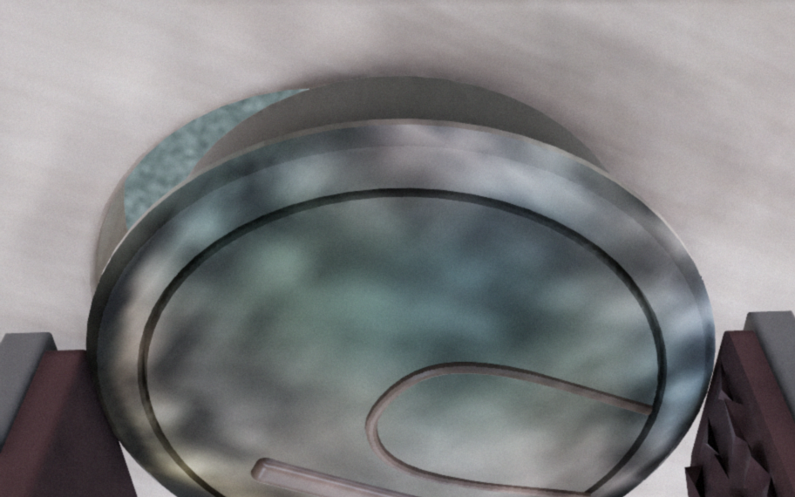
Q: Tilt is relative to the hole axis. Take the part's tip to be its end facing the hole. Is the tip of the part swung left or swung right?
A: It's swung right.
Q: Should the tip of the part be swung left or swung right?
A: It should be swung left.
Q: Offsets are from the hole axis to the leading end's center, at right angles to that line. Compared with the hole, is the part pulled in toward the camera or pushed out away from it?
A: Pulled in
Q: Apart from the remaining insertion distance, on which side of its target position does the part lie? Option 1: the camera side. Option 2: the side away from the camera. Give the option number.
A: 1
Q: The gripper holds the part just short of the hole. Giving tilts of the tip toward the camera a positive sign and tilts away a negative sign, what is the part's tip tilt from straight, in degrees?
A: +6°
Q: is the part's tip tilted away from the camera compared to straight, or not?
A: no
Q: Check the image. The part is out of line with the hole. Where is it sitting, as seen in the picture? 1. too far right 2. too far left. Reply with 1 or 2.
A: 1
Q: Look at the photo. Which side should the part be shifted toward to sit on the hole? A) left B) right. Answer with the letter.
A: A
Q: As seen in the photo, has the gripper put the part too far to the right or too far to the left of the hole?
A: It has put it too far to the right.
